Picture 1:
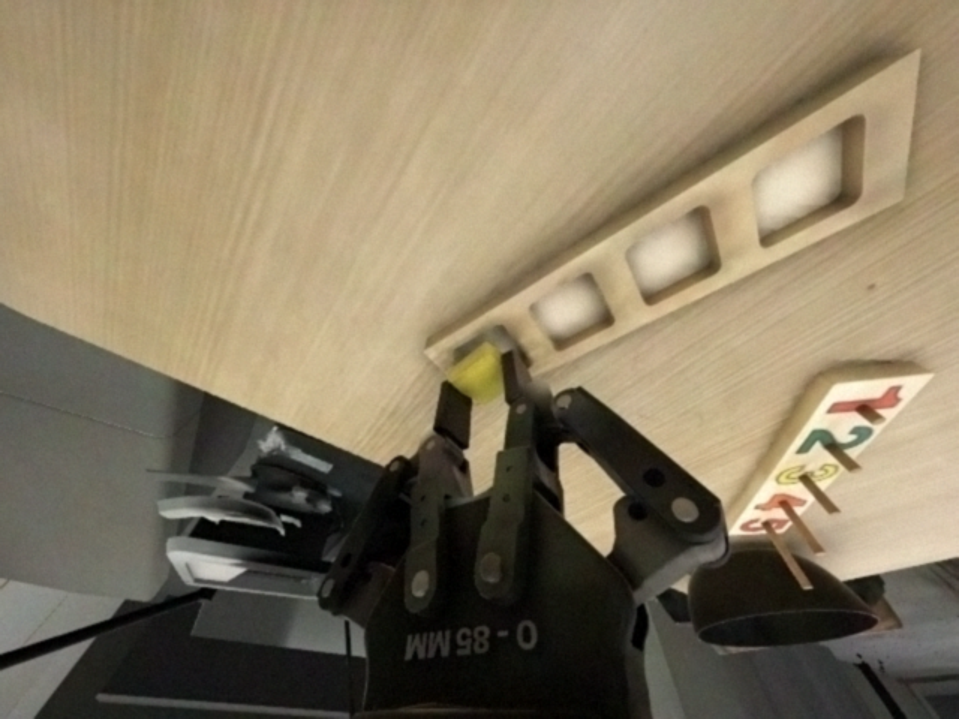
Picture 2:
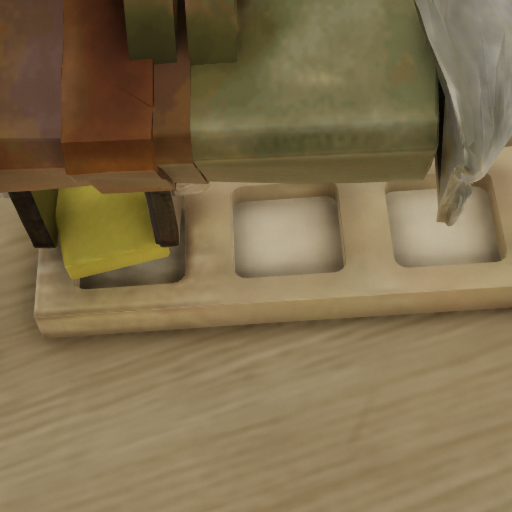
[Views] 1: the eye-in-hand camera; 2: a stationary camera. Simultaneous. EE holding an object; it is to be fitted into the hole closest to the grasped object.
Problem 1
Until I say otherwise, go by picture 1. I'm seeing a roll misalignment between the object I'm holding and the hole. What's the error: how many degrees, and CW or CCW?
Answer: 11° CCW
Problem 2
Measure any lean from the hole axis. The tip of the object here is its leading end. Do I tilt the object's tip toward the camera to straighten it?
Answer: No.
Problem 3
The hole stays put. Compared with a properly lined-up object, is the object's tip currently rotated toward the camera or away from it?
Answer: The tip is rotated 8° toward the camera.
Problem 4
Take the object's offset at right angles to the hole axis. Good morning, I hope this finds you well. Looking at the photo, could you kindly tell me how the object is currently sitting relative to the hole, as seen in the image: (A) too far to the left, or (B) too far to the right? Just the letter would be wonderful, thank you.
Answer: A
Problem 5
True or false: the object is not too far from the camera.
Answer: False
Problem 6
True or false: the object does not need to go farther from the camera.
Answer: True
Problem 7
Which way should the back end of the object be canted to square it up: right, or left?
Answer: It should be canted left.
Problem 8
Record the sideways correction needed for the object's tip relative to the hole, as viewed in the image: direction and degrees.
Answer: Right, 4°
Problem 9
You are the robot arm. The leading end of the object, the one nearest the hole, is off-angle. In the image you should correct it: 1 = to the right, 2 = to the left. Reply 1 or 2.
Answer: 1
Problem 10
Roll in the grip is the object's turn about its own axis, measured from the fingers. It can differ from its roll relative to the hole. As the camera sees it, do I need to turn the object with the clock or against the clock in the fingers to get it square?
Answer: with
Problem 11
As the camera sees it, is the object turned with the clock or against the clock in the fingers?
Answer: against
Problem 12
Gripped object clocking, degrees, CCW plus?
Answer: +14°
